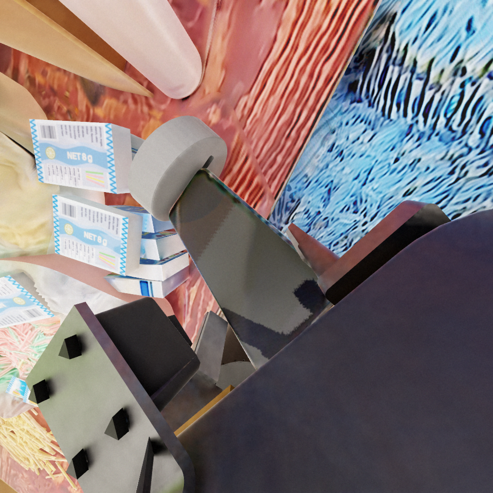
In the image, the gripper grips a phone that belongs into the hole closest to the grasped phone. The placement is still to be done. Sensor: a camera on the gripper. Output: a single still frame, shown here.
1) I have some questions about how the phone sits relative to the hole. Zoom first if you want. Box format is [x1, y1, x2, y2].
[120, 110, 360, 350]
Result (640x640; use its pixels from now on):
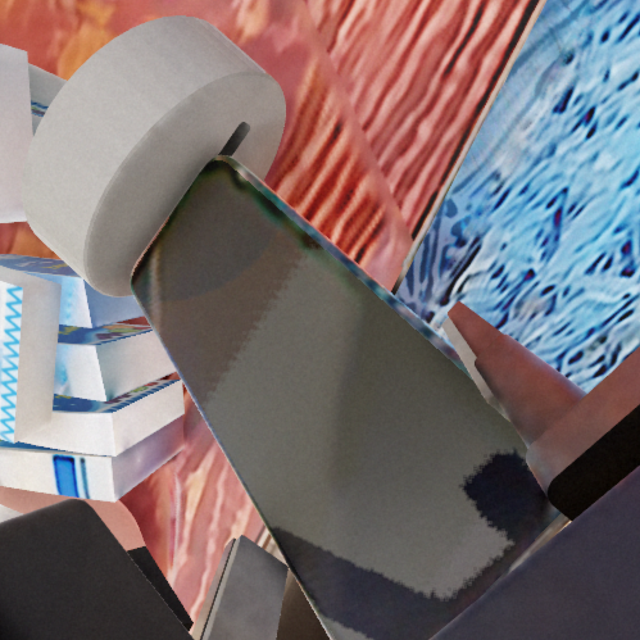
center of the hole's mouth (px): (196, 197)
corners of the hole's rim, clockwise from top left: (242, 120), (252, 126), (156, 264), (142, 264)
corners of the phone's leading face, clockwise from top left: (209, 154), (225, 164), (145, 276), (127, 270)
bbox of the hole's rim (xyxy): [142, 120, 252, 264]
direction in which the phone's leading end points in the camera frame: [-0.59, -0.68, 0.43]
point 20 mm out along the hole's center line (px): (234, 231)
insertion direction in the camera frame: [-0.74, -0.67, 0.03]
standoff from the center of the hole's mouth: 1.6 mm
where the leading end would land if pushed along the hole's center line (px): (172, 215)
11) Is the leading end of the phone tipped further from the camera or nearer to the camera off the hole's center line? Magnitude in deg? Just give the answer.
further, 24.1 deg
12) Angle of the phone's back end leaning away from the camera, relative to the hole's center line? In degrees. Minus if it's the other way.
-24.1
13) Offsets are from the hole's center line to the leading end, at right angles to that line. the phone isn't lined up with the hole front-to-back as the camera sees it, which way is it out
forward, toward the camera
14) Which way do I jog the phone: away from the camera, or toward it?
away
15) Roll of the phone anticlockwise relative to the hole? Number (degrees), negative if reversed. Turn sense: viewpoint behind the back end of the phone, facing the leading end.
-1.1
